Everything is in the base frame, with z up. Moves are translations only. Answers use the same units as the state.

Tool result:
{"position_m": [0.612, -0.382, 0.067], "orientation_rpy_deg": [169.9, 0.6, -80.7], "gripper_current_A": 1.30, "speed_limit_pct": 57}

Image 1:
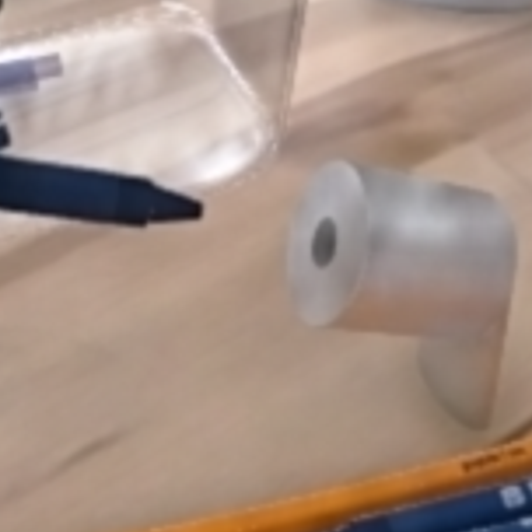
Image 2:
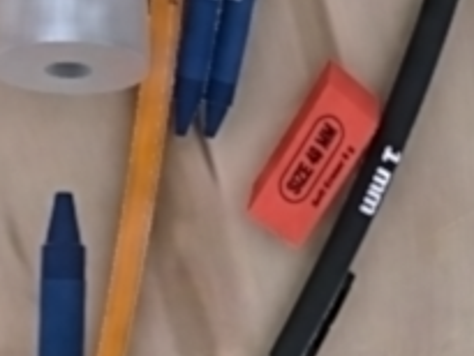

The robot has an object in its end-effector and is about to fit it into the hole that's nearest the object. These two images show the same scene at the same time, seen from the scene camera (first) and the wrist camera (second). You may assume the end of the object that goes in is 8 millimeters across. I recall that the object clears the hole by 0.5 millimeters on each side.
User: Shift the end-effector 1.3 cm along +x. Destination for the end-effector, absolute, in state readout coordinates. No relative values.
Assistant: [0.625, -0.382, 0.067]
